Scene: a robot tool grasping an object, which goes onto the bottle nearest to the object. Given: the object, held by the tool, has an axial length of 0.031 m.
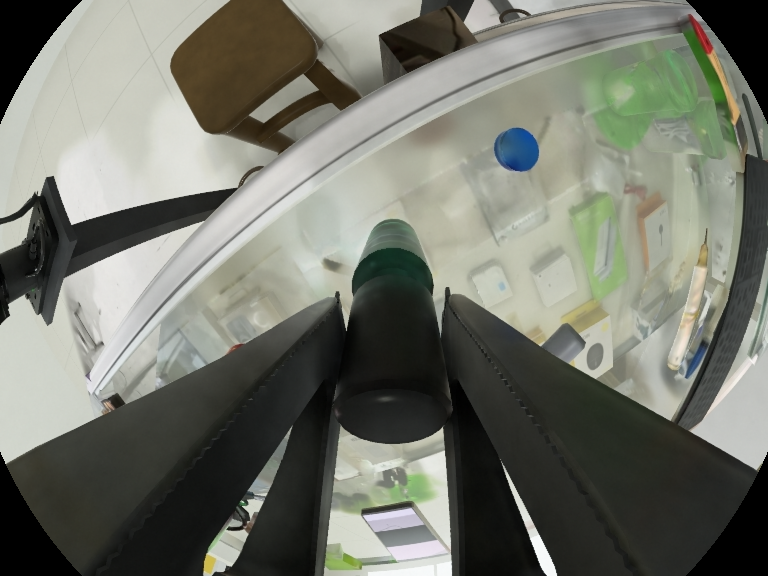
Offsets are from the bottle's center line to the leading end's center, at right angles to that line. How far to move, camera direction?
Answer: 4.9 mm away from the camera.
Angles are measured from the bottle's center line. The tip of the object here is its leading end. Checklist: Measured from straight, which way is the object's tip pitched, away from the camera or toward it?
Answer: The tip is pitched 11° toward the camera.
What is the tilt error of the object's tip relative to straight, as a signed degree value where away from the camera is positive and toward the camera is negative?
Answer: -11°
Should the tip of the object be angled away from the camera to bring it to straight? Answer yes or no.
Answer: yes
